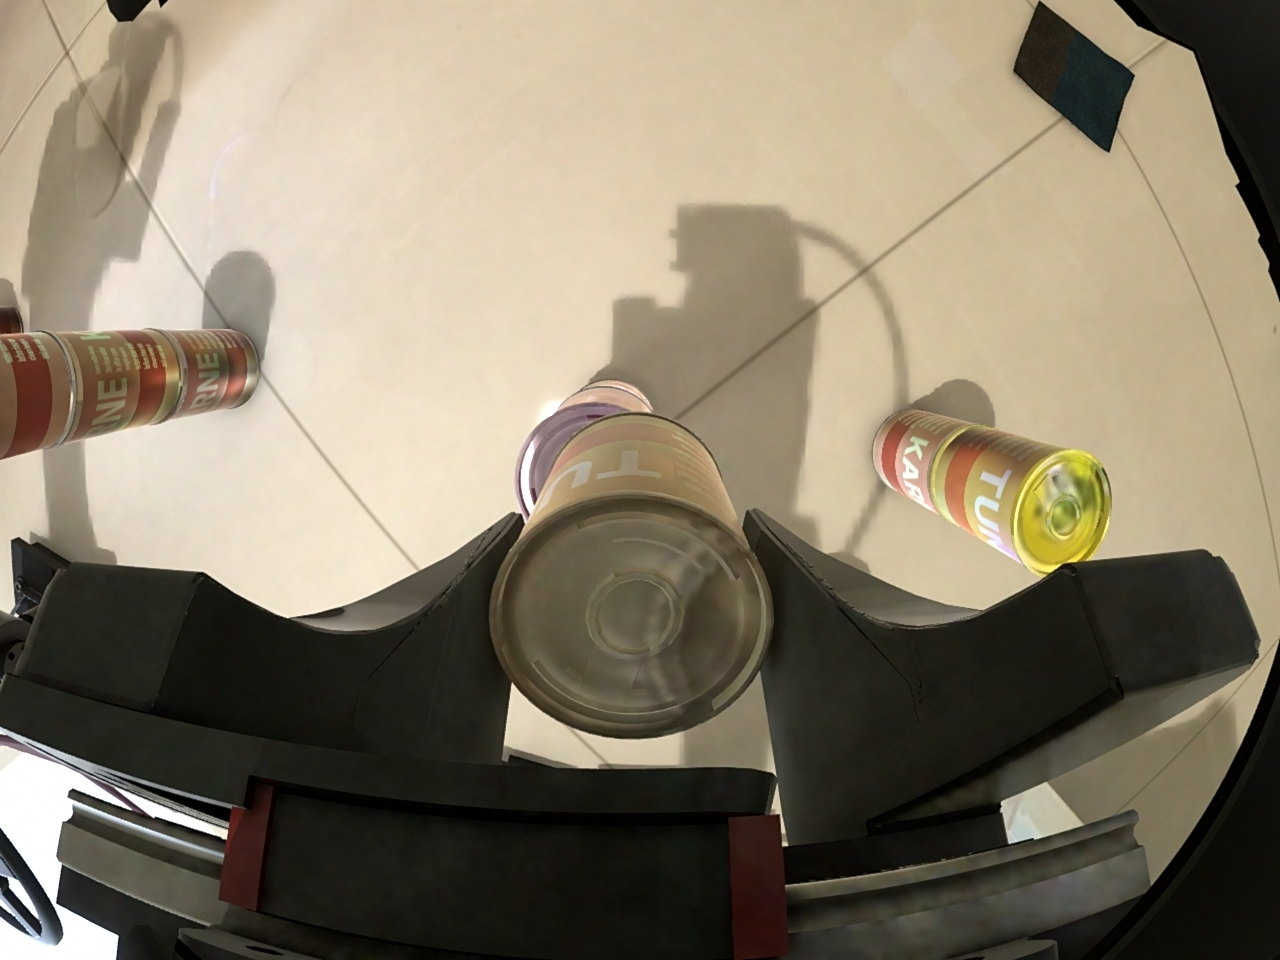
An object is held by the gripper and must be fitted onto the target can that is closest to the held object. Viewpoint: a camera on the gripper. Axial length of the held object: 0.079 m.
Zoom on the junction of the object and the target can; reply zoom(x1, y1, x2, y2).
zoom(360, 310, 810, 760)
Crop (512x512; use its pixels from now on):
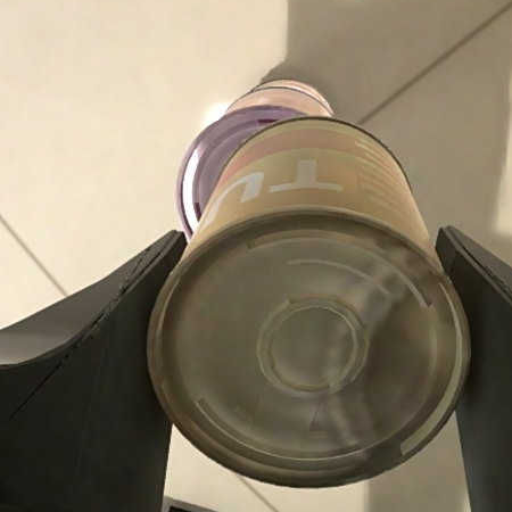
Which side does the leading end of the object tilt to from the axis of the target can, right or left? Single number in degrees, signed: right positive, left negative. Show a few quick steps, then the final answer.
Leading end at (312, 214)
50 mm back along its center line: (311, 295)
If it were straight, that would be at (314, 273)
The difference has a component of 3.6 px left
At about 5.05 px/mm, that's 3.6 / 5.05 = 0.7 mm
Its tail end leans asin(0.7 / 50) = 1° that way, so its leading end points right
=> 1
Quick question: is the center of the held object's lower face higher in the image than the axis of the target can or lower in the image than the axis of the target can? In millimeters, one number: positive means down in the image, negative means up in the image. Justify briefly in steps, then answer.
Leading end at (312, 214), target can at (266, 197)
Gap along the axis ≈ 17.9 mm
Pushed straight on, it lands at (312, 200)
Its miss has a component of 2.3 px down in the image
Scale that way ≈ 3.39 px/mm
Offset = 2.3 / 3.39 = 0.7 mm
=> 0.7
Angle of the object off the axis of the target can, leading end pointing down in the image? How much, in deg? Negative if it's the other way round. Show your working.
Leading end at (312, 214)
50 mm back along its center line: (311, 295)
If it were straight, that would be at (314, 273)
The difference has a component of 22.0 px down in the image
At about 4.76 px/mm, that's 22.0 / 4.76 = 4.6 mm
Its tail end leans asin(4.6 / 50) = 5° that way, so its leading end points up in the image
=> -5
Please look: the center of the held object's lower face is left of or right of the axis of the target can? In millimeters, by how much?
13.2 mm right
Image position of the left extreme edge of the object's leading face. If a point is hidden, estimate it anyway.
(212, 214)
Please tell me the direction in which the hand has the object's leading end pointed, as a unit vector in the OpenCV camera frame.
[0.00, -0.29, 0.96]
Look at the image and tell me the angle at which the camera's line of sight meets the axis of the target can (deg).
13
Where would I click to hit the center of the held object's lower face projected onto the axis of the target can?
(263, 212)
